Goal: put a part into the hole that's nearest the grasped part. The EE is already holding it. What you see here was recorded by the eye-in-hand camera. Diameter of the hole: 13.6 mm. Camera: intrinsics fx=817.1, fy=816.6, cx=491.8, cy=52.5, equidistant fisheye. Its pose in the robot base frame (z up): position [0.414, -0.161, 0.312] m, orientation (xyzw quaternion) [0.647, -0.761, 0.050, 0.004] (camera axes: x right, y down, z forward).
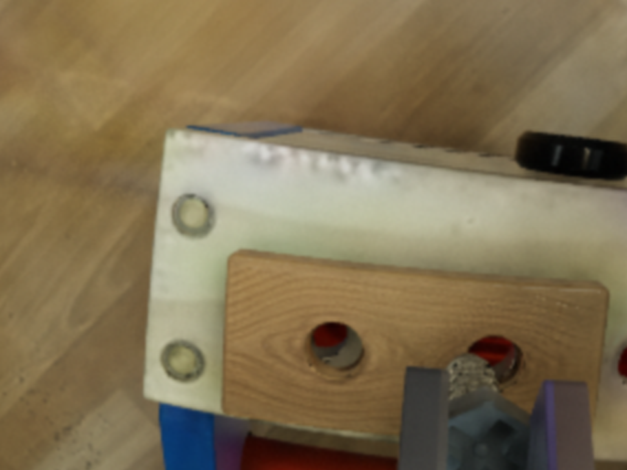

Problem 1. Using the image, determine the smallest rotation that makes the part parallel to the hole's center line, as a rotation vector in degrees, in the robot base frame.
[-1, -1, 0]
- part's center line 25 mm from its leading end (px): (474, 407)
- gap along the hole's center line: 5.4 mm

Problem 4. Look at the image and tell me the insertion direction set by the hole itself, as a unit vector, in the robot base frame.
[0.00, 0.00, -1.00]
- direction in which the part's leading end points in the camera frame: [-0.08, 0.08, 0.99]

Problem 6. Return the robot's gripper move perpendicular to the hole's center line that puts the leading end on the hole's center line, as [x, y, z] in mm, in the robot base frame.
[-1.6, -6.1, 0.0]

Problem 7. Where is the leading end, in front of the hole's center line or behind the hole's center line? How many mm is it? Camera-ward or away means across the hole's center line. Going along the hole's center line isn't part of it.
in front, 1.7 mm

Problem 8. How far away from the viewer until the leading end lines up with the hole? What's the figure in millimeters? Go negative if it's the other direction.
+1.7
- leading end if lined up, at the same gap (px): (495, 371)
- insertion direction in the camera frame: [-0.07, 0.07, 1.00]

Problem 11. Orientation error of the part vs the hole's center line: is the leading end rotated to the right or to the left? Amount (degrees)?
left, 1 degree

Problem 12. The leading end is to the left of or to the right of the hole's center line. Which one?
left

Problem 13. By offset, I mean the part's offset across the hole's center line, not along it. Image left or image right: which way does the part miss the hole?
Image left

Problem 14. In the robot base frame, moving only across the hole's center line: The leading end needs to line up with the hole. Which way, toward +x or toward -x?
-x

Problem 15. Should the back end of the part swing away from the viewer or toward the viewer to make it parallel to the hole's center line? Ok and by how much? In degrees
away, 1 degree

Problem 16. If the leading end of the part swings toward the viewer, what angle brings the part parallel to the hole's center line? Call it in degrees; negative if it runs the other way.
+1
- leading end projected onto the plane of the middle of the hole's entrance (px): (466, 362)
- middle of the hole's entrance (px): (493, 364)
